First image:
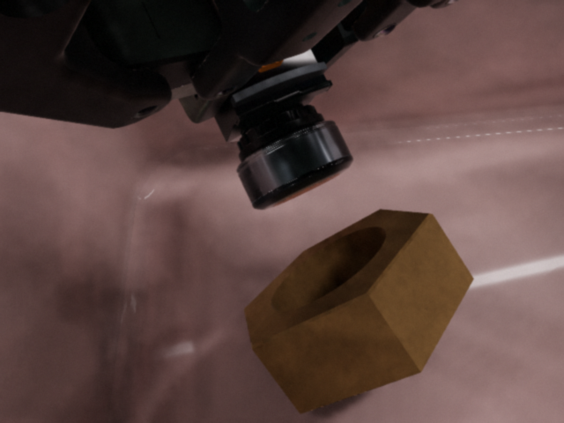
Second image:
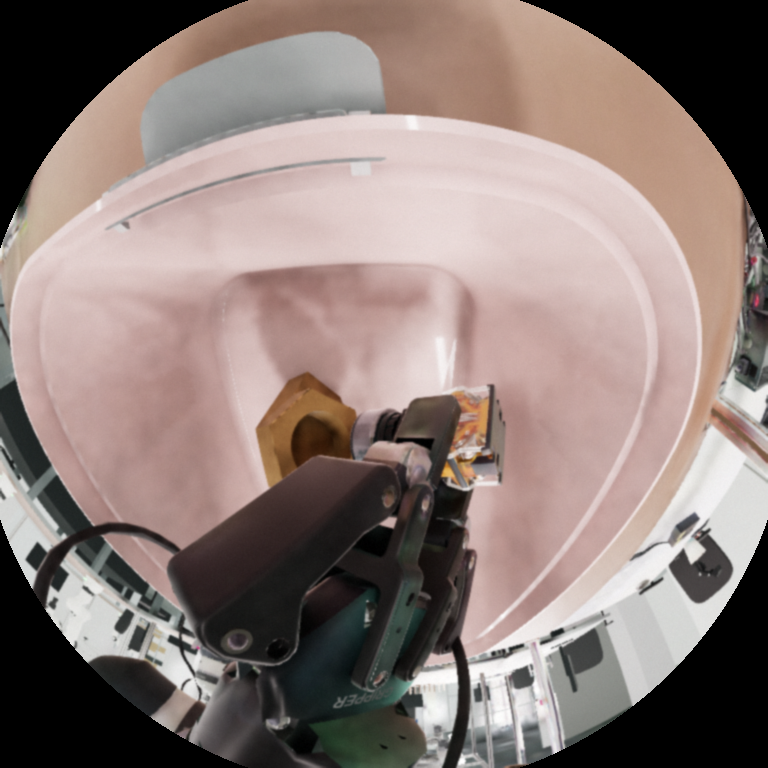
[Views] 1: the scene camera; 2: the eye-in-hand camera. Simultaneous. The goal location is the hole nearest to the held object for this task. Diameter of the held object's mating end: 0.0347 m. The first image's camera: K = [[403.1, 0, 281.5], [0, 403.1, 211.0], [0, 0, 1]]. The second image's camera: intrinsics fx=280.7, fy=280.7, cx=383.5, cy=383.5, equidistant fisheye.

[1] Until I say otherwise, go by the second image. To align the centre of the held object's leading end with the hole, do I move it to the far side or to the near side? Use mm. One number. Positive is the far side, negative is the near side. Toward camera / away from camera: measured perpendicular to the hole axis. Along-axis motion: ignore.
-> -14.9
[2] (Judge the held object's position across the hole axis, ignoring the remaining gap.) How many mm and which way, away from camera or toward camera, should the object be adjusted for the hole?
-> 14.9 mm toward the camera.
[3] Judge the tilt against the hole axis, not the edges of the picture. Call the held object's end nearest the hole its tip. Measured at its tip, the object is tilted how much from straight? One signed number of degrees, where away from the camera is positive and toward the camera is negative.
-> -11°
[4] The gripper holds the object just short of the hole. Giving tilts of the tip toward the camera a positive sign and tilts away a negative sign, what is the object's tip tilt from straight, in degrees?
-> +11°
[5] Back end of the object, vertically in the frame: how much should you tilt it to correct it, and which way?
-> 3°, up
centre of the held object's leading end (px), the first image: (306, 190)
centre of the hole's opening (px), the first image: (326, 266)
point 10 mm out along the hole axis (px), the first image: (307, 238)
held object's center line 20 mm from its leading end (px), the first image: (278, 133)
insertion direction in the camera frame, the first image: [0.56, 0.82, 0.12]
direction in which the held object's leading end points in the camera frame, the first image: [0.44, 0.90, -0.02]
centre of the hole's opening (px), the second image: (323, 446)
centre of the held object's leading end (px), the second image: (368, 443)
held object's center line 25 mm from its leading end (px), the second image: (410, 441)
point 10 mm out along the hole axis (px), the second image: (333, 445)
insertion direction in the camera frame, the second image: [-0.70, 0.22, 0.68]
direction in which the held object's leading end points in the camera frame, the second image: [-0.83, 0.15, 0.53]
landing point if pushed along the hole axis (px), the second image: (345, 445)
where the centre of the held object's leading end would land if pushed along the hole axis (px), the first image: (341, 242)
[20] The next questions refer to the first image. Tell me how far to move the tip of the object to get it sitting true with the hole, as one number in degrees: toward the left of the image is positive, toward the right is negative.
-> -8°
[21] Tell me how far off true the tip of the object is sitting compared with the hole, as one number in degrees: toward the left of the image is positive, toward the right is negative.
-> 8°
